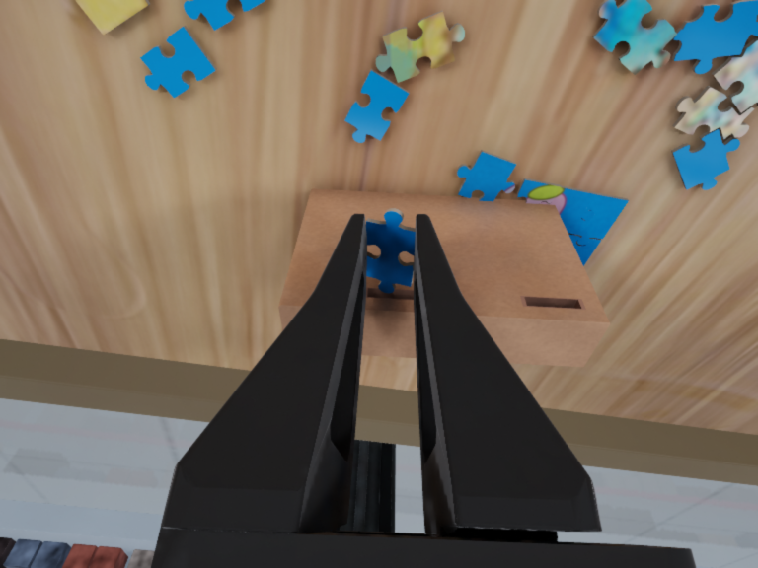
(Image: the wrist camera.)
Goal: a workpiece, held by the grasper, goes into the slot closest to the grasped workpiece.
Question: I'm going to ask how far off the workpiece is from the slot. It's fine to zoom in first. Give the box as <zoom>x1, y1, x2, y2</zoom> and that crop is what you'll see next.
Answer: <zoom>300, 170, 460, 330</zoom>
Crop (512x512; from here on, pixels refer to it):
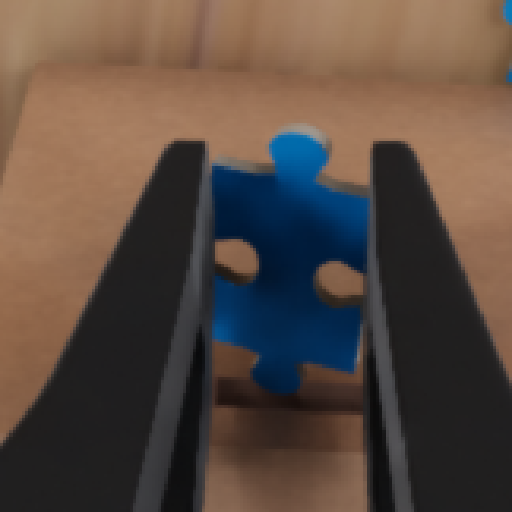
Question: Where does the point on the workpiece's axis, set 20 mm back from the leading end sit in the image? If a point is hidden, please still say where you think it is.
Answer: x=293, y=224
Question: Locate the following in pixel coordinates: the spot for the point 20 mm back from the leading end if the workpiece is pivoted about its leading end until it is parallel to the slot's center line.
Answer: x=288, y=228
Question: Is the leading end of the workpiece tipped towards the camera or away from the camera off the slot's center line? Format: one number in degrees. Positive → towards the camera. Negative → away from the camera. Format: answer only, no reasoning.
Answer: +1.8
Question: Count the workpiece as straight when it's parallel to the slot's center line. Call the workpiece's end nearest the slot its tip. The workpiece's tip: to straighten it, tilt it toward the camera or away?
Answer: Away, by 1.8°.
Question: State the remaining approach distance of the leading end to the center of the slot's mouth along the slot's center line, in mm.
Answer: 1 mm
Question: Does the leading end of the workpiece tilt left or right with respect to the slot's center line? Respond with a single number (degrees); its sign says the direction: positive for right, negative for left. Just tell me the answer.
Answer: -1.0
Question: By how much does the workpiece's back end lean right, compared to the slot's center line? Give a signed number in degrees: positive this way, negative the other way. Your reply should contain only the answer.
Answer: +1.0
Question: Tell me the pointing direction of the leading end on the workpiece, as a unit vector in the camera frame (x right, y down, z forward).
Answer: [-0.06, 0.74, 0.67]
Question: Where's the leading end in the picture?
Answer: x=276, y=387
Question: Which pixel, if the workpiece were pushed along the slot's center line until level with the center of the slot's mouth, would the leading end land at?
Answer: x=276, y=395
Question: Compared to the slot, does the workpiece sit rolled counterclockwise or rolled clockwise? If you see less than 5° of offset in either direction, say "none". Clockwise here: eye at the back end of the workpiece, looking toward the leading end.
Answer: Clockwise
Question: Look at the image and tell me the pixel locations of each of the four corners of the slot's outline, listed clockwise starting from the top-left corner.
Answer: x=216, y=377, x=389, y=386, x=391, y=415, x=214, y=405
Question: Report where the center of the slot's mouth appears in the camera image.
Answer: x=303, y=396
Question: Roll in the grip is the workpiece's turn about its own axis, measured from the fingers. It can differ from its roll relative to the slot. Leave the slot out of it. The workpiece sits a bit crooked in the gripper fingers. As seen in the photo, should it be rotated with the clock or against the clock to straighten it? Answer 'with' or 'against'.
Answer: against
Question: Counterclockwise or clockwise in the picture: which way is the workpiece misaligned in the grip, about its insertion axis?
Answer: clockwise
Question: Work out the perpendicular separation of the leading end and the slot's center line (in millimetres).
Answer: 3
